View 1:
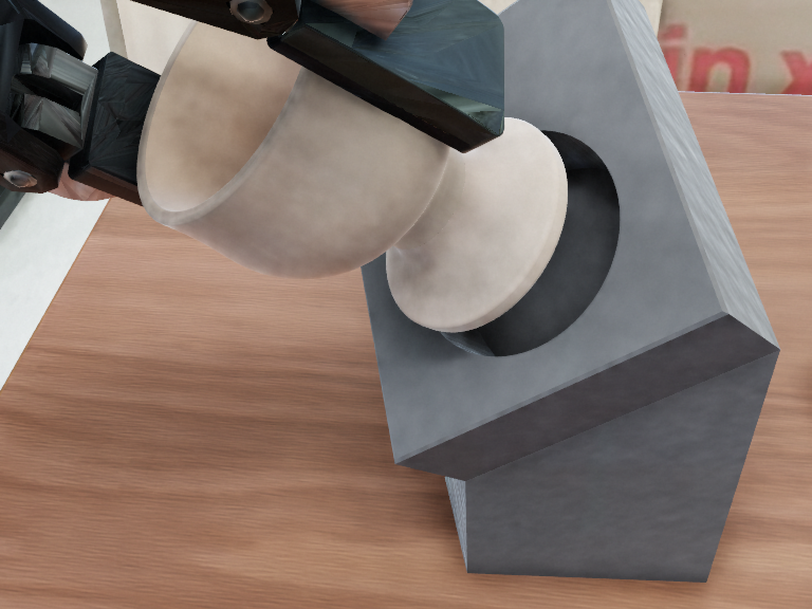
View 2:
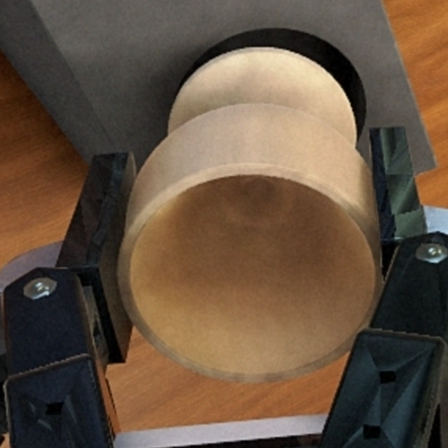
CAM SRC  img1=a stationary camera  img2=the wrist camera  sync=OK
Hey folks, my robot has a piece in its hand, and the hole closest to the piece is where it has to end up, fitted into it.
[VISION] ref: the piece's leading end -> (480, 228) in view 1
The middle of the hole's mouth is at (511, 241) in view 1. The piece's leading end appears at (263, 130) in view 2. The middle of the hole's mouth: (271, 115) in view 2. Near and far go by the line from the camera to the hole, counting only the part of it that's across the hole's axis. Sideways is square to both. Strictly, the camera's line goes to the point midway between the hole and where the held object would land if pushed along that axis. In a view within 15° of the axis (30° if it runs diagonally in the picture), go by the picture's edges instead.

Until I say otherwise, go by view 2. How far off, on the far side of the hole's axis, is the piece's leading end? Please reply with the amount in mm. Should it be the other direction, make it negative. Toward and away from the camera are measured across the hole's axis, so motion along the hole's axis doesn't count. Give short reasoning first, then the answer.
View 2: leading end at (263, 130), hole at (271, 115)
View 1: leading end at (480, 228), hole at (511, 241)
Let g be the gap along the axis, d the offset away from view 2's camera, and s the offset to the right in view 2
s ≈ -2.4 mm
In view 2 it looks 2.8 mm out along the axis: 0.52 g + 0.86 d + 0.01 s = 2.8
In view 1 it looks 6.1 mm out along the axis: 0.64 g - 0.51 d - 0.58 s = 6.1
Solving: g = 6.7 mm, d = -0.8 mm
Final answer: -0.8
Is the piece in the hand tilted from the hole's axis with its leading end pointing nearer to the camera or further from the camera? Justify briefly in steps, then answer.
Leading end at (263, 130)
50 mm back along its center line: (255, 257)
If it were straight, that would be at (289, 273)
The difference has a component of 20.4 px nearer to the camera
At about 4.29 px/mm, that's 20.4 / 4.29 = 4.8 mm
Its tail end leans asin(4.8 / 50) = 6° that way, so its leading end points further from the camera
Final answer: further
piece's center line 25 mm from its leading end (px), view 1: (381, 171)
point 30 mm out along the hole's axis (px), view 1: (411, 182)
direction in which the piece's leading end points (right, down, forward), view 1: [0.71, 0.33, 0.62]
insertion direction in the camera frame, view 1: [0.63, 0.27, 0.73]
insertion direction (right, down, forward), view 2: [-0.16, -0.53, 0.83]
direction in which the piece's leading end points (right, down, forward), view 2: [-0.04, -0.47, 0.88]
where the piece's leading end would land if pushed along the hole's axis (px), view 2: (260, 114)
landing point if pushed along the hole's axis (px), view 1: (500, 240)
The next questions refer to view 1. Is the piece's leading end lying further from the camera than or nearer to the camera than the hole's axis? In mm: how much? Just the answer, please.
2.3 mm further
